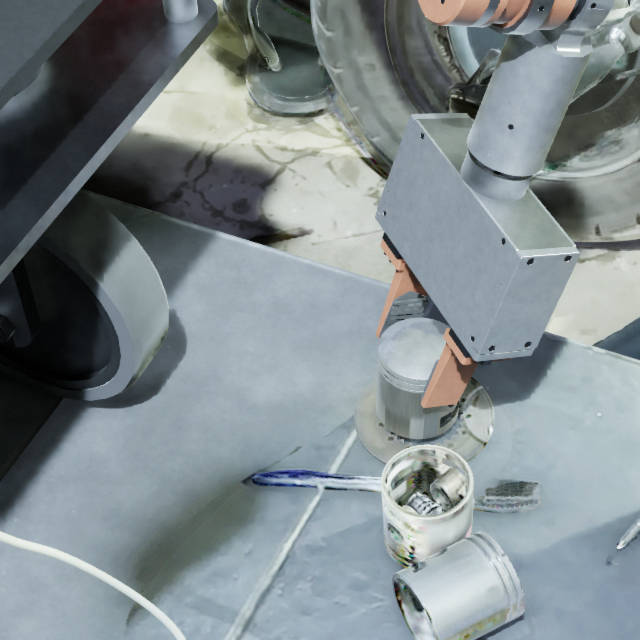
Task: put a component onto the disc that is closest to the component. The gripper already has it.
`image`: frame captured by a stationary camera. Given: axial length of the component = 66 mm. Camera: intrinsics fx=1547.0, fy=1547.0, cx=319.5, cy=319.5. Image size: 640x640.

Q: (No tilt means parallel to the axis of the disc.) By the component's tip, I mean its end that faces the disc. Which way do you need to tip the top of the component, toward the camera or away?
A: toward
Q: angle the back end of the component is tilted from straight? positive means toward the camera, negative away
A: -2°
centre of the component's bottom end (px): (417, 407)
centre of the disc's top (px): (424, 415)
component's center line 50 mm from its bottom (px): (420, 358)
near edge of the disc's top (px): (425, 472)
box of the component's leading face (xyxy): [375, 377, 458, 439]
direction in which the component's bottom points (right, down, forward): [0.00, 0.70, 0.71]
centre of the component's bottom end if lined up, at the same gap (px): (424, 410)
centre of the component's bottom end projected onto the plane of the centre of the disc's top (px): (417, 413)
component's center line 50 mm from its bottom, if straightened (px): (416, 360)
